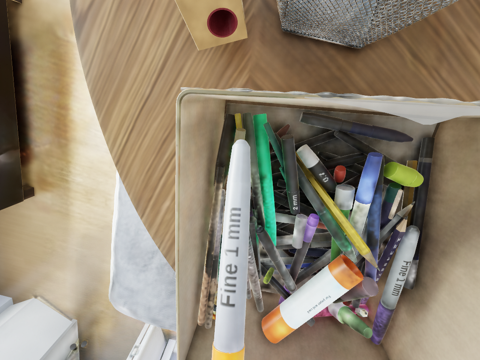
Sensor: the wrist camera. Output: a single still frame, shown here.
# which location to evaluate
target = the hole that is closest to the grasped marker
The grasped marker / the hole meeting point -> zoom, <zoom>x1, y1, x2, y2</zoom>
<zoom>80, 0, 370, 290</zoom>
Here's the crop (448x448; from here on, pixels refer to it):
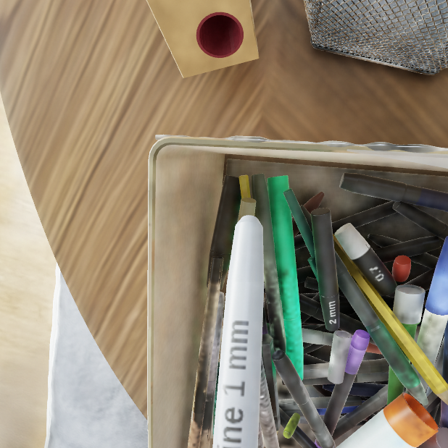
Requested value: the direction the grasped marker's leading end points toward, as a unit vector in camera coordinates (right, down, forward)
[0.06, -0.97, 0.23]
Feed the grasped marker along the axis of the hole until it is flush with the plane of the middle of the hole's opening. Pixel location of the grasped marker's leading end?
(225, 18)
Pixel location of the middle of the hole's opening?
(220, 36)
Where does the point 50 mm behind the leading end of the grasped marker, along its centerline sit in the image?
(239, 383)
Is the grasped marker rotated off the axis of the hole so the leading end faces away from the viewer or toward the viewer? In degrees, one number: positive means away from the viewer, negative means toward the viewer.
1.2
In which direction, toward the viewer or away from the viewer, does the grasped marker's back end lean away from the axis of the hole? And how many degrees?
toward, 1.2°
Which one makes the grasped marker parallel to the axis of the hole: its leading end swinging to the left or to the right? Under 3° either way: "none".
left
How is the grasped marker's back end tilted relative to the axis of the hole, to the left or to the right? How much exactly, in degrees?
left, 9.8°
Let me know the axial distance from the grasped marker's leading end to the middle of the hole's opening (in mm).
79.9 mm
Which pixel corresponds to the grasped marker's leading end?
(249, 218)
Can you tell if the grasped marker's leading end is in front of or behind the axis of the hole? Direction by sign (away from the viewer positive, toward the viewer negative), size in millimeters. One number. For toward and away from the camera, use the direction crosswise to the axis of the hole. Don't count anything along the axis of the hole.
-6.8
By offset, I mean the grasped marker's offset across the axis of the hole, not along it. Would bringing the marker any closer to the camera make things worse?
Yes
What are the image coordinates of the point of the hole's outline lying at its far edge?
(222, 55)
